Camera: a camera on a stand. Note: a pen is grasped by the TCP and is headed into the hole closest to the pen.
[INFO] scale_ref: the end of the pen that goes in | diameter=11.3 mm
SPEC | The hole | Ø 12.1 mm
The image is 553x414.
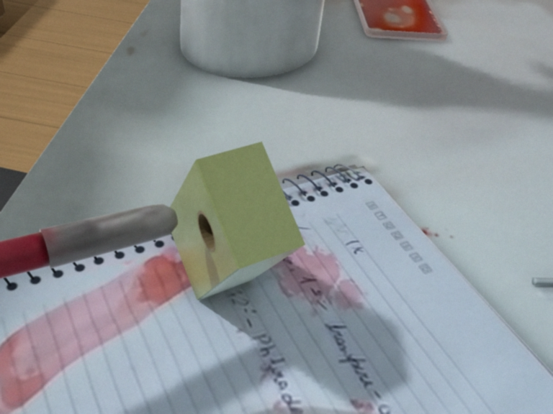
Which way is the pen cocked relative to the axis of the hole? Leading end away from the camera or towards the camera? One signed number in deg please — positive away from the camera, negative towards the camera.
3
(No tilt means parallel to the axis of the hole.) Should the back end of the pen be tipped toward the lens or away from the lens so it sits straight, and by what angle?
Away from the lens, 3°
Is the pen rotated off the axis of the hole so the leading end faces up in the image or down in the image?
down
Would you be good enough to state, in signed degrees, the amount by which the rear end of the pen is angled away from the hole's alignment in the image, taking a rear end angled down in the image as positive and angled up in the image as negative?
-3°
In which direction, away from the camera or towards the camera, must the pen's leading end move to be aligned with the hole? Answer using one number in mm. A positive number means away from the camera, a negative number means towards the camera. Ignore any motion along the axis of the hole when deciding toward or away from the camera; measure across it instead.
-1.5
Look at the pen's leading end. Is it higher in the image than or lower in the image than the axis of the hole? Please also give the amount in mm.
higher, 7.6 mm
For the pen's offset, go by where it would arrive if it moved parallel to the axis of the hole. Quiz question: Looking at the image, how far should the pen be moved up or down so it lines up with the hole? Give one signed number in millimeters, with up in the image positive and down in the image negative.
-7.6 mm
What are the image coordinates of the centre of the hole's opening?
(206, 231)
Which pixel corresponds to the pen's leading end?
(175, 216)
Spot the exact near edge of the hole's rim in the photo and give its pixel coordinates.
(211, 230)
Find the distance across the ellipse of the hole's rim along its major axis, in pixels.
38 px
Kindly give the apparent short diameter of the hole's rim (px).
11 px
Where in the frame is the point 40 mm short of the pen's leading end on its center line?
(47, 248)
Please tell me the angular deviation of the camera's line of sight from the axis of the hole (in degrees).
73°
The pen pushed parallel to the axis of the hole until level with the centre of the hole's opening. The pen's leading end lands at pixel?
(197, 210)
